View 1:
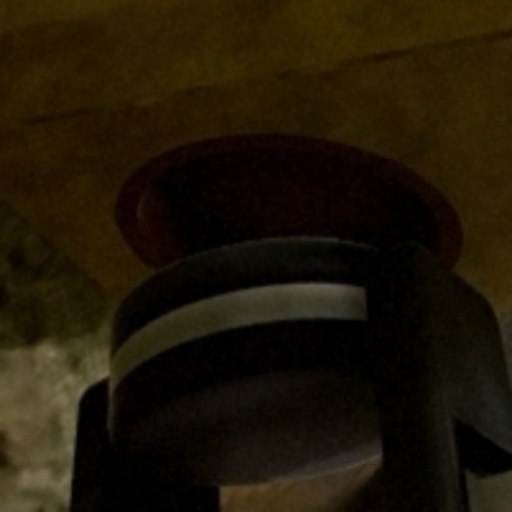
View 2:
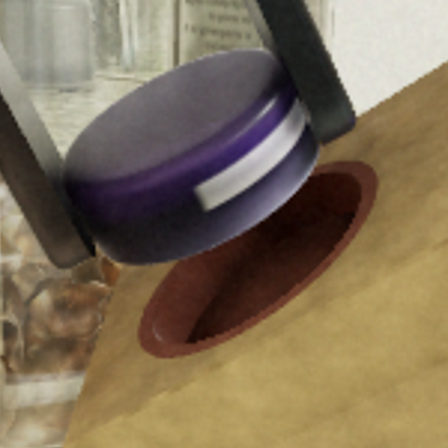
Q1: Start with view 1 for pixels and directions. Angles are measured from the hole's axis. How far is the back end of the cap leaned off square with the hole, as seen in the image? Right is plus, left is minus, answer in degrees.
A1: 12°
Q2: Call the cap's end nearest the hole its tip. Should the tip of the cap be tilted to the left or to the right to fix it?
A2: The tip should be tilted to the right.
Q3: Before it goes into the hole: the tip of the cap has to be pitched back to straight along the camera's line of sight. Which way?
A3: Toward the lens
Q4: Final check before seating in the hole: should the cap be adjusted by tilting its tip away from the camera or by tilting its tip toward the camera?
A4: It should be adjusted by tilting its tip 2° toward the camera.
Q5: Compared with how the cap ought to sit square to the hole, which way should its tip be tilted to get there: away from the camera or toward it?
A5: Toward it
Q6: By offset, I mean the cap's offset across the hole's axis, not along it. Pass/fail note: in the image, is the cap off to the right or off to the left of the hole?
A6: Off to the left
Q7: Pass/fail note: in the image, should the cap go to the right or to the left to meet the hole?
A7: To the right
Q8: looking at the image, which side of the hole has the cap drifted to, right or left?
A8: left
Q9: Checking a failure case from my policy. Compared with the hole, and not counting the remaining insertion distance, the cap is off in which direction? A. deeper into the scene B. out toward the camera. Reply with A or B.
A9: B
